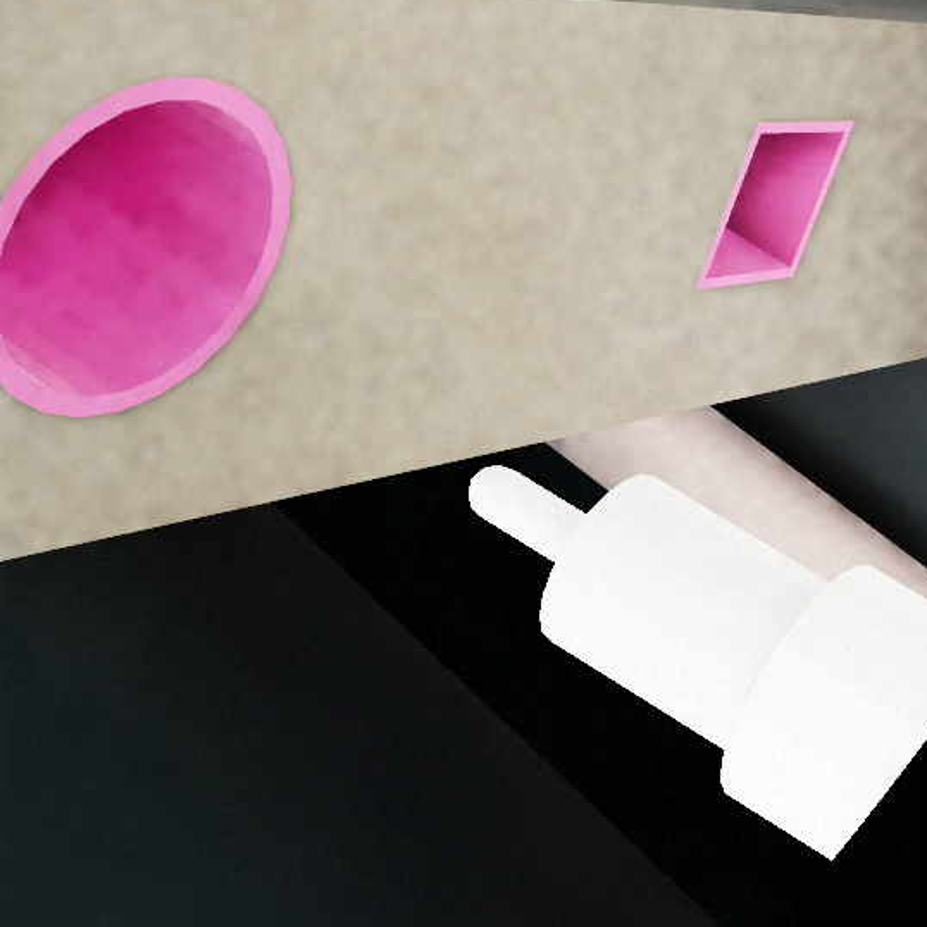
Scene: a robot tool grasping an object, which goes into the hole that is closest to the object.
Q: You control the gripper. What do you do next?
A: Swing the object's tail end 3° down in the image and 4° towards the camera, pivoting on its leading end. Shift the object 0.0044 m towards the camera. Then slide it straight in.
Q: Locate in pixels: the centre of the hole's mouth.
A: [141, 252]
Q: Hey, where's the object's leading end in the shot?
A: [474, 480]
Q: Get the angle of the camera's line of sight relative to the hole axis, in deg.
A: 51
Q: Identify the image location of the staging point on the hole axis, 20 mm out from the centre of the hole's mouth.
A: [471, 477]
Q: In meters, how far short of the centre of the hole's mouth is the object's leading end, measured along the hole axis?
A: 0.0177 m
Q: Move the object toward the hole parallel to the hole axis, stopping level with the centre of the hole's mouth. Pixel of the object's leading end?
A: [195, 289]
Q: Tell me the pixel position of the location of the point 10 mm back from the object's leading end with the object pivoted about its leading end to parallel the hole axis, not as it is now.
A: [643, 595]
